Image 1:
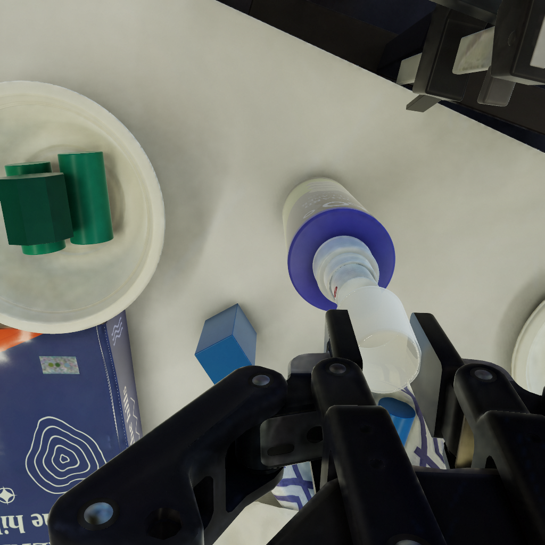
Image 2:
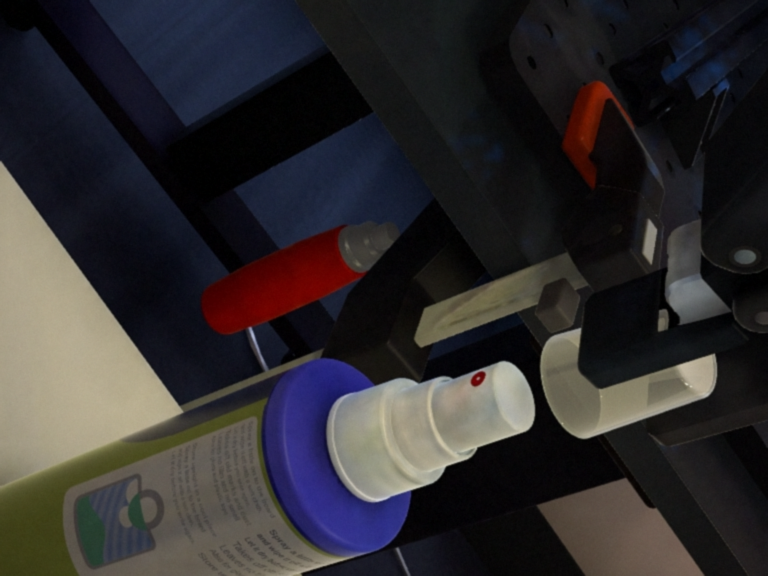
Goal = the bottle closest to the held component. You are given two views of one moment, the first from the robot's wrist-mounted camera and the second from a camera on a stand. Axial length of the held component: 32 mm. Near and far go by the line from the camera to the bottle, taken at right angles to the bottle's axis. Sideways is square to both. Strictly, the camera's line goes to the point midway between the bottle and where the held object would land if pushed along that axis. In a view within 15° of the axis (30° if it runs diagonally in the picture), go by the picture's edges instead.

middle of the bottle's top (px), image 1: [359, 299]
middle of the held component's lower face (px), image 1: [369, 318]
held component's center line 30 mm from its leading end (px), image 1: [384, 360]
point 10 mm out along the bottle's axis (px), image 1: [363, 308]
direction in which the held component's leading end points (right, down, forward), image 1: [0.02, -0.33, 0.94]
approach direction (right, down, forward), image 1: [0.00, -0.29, 0.96]
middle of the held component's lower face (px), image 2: [571, 386]
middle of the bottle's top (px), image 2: [515, 395]
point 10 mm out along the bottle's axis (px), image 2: [551, 383]
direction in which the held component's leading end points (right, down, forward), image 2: [-0.75, 0.30, 0.59]
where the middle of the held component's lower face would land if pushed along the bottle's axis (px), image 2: [518, 404]
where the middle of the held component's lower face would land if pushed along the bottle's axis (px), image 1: [362, 303]

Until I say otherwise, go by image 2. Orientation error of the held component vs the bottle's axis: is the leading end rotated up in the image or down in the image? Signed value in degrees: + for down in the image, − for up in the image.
-1

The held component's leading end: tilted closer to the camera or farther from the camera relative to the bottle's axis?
farther

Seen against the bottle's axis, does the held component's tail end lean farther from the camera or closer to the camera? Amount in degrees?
closer, 3°

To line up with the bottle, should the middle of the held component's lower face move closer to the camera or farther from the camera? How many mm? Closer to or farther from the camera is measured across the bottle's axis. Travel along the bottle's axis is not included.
farther, 0.3 mm

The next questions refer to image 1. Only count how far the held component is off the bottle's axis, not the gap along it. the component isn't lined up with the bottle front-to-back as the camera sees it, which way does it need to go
forward, toward the camera

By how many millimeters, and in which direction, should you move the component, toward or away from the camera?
2.2 mm toward the camera
